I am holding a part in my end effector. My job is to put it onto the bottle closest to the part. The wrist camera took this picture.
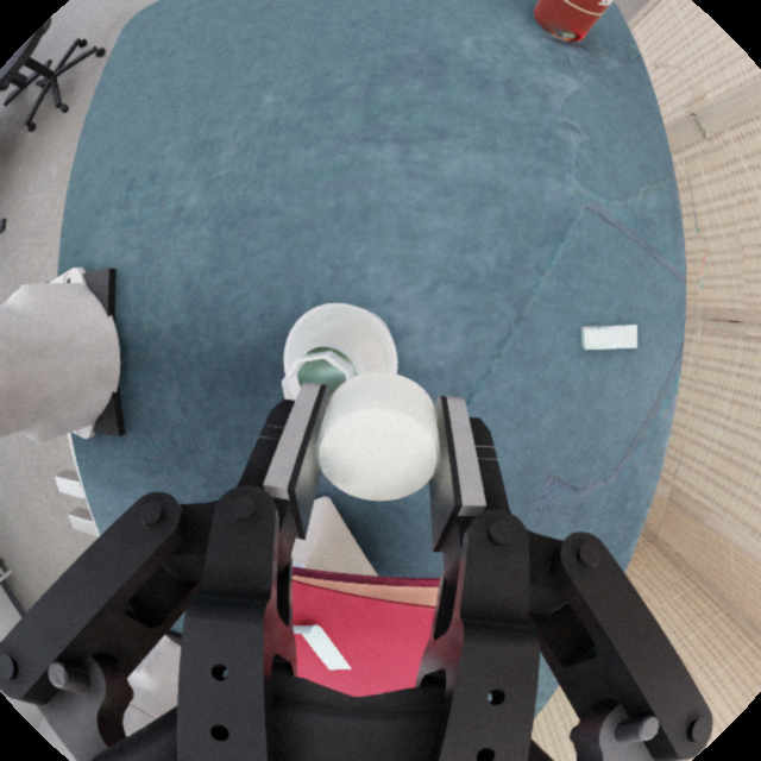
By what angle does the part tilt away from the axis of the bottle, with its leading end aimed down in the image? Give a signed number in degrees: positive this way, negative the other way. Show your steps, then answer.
Leading end at (380, 421)
10 mm back along its center line: (378, 444)
If it were straight, that would be at (379, 433)
The difference has a component of 11.2 px down in the image
At about 3.64 px/mm, that's 11.2 / 3.64 = 3.1 mm
Its back end leans asin(3.1 / 10) = 18° that way, so its leading end points up in the image
=> -18
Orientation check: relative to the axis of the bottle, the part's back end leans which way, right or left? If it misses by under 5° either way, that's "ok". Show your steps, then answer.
Leading end at (380, 421)
10 mm back along its center line: (378, 444)
If it were straight, that would be at (379, 433)
The difference has a component of 1.1 px left
At about 3.9 px/mm, that's 1.1 / 3.9 = 0.3 mm
Its back end leans asin(0.3 / 10) = 2° that way, so its leading end points right
=> ok
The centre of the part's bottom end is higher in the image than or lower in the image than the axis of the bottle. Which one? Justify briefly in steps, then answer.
Leading end at (380, 421), bottle at (316, 391)
Gap along the axis ≈ 21.4 mm
Pushed straight on, it lands at (381, 402)
Its miss has a component of 11.2 px down in the image
Scale that way ≈ 2.83 px/mm
Offset = 11.2 / 2.83 = 4.0 mm
=> lower
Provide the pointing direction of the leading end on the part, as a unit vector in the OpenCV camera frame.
[0.04, -0.48, 0.88]
